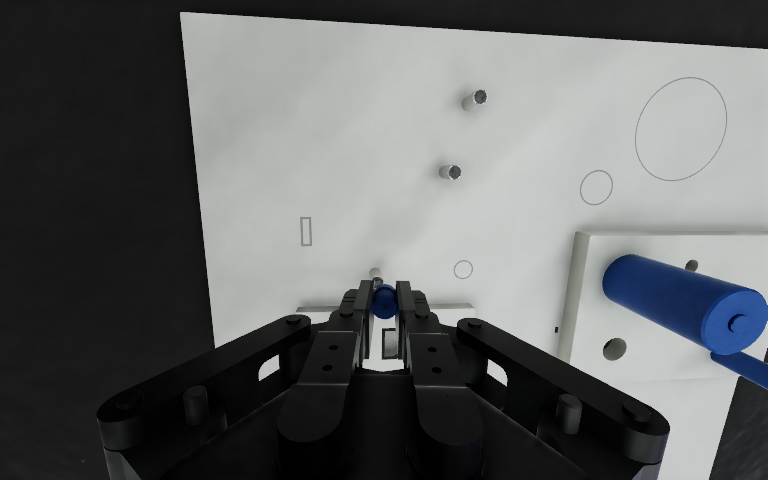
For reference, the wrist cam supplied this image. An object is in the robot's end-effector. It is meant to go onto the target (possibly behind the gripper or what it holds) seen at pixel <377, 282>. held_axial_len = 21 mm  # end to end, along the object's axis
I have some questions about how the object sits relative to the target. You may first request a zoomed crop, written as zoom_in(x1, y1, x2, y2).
zoom_in(340, 250, 440, 350)
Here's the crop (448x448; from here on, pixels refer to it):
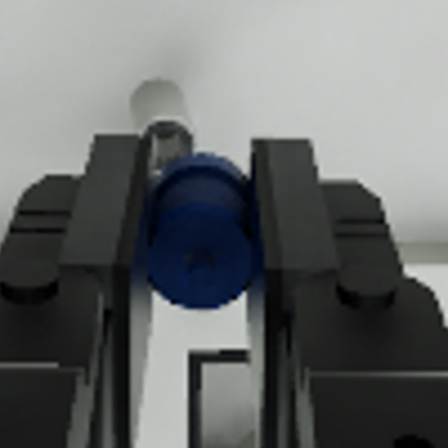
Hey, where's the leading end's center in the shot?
[201, 201]
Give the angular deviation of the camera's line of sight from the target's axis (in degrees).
20
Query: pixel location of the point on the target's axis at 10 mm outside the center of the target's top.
[172, 173]
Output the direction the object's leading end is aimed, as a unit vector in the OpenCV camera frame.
[0.01, -0.22, 0.98]
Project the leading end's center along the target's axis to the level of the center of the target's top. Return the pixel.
[188, 147]
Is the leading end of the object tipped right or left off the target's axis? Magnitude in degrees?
6° right
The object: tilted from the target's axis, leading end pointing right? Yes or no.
yes
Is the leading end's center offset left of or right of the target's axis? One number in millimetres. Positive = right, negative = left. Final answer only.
2.7
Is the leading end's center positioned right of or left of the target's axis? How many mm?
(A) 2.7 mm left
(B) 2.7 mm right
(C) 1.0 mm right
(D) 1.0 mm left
B
